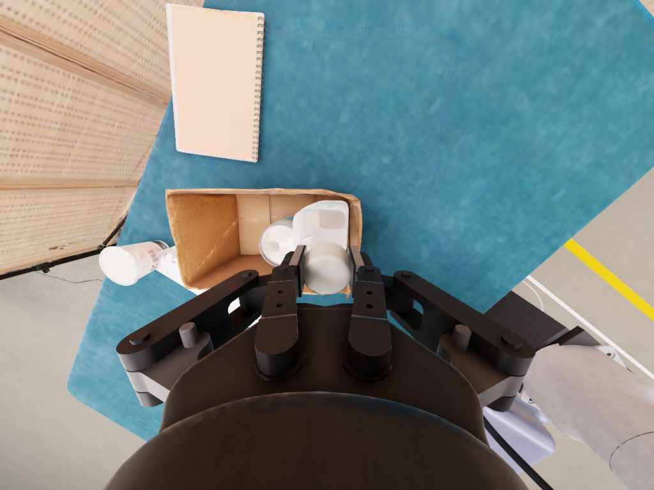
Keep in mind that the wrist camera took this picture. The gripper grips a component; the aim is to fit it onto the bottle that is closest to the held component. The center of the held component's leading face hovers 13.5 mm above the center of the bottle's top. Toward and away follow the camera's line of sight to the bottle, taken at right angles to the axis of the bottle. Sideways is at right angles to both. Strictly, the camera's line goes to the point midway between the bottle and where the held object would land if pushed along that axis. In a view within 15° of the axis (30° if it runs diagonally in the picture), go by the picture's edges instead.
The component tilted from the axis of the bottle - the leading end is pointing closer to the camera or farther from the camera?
Closer
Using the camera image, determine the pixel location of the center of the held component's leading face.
(327, 261)
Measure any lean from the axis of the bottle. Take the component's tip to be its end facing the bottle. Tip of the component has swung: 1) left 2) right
1
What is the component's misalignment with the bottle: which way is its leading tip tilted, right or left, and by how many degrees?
Left, 9 degrees
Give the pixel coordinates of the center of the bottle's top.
(310, 255)
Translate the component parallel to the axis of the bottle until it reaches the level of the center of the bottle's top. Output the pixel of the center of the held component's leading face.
(329, 255)
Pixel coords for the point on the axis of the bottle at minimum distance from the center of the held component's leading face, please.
(307, 261)
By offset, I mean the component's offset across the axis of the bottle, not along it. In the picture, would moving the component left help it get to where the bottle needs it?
Yes
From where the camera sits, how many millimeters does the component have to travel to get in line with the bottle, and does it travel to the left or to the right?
13.5 mm, to the left
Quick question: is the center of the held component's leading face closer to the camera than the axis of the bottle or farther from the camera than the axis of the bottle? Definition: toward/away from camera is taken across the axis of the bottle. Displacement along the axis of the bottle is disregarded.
Closer
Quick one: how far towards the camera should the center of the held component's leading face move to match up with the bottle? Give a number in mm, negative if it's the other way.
-7.0
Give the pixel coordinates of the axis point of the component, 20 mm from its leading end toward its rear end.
(326, 276)
